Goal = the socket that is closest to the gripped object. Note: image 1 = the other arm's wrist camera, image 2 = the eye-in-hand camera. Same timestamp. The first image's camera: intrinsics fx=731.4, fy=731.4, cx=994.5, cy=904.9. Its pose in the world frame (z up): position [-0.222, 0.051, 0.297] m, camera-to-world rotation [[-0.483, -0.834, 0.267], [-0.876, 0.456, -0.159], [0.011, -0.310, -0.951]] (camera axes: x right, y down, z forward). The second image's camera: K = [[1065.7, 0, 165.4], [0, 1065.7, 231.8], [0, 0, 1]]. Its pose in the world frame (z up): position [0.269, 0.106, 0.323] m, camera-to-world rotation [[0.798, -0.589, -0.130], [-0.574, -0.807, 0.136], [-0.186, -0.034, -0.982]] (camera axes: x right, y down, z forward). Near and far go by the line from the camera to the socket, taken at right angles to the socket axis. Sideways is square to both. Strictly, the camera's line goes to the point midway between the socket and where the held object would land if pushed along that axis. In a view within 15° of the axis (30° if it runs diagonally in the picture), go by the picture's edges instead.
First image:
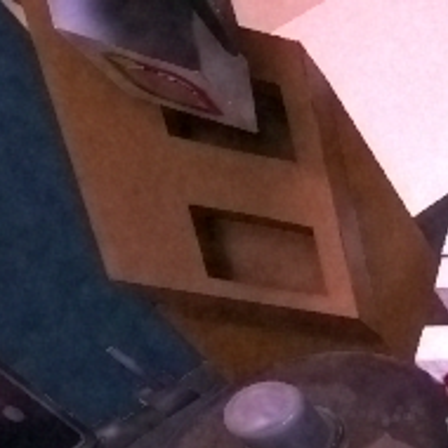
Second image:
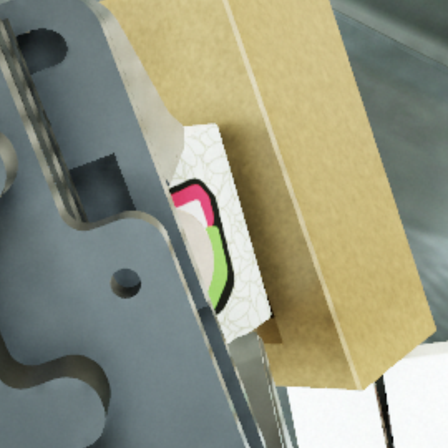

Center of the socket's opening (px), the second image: (207, 252)
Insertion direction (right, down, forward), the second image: [0.69, -0.39, 0.60]
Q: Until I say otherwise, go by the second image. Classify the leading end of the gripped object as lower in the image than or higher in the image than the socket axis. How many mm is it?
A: Higher, 5.3 mm
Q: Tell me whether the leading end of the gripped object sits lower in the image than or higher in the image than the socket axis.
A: Higher
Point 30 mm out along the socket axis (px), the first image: (176, 60)
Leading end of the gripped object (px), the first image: (189, 78)
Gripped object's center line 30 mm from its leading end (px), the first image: (134, 22)
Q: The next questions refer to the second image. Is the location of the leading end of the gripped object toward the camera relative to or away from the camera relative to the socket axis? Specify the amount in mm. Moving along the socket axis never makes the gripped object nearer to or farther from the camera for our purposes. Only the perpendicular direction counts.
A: Toward, 7.5 mm
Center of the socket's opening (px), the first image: (224, 109)
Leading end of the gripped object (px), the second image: (203, 221)
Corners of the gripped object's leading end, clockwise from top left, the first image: (113, 18), (248, 62), (259, 134), (128, 94)
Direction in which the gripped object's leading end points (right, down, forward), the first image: [-0.35, -0.35, 0.87]
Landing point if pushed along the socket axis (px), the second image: (215, 214)
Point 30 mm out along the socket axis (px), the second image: (91, 322)
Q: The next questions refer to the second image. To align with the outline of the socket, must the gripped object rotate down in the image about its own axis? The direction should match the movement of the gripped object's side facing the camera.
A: No
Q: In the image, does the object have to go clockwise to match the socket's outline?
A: No.
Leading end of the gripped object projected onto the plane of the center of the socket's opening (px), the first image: (194, 83)
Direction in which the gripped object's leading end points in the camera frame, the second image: [0.68, -0.39, 0.62]
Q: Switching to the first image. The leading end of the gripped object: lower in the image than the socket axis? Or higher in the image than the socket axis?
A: Higher
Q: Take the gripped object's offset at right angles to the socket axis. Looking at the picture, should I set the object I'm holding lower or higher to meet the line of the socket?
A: lower
